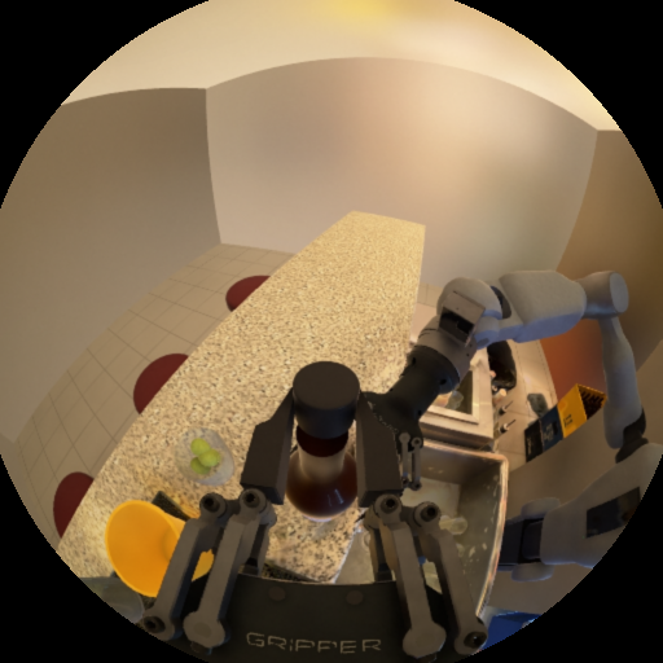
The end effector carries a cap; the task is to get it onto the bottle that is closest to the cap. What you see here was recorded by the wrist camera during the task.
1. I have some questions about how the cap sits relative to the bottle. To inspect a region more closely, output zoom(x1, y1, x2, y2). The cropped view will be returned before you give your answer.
zoom(250, 360, 380, 490)
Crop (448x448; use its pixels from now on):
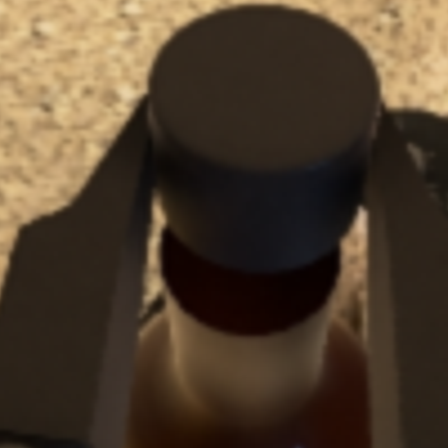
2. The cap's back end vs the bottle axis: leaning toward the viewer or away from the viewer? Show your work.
If it were straight, the cap would be seen about 28° from end-on
It's seen about 36° from end-on
Its back end leans 36 - 28 = 8° away from the viewer, so its leading end points toward the viewer
Answer: Away
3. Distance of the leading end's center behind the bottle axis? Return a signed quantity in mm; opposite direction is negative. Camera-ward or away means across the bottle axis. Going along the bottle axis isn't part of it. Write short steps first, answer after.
Leading end at (260, 185), bottle at (250, 248)
Gap along the axis ≈ 5.5 mm
Pushed straight on, it lands at (259, 201)
Its miss has a component of 47.7 px away from the viewer
Scale that way ≈ 5.79 px/mm
Offset = 47.7 / 5.79 = 8.2 mm
Answer: +8.2
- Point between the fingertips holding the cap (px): (264, 90)
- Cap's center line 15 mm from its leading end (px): (262, 121)
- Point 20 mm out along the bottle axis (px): (251, 189)
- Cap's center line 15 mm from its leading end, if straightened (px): (262, 134)
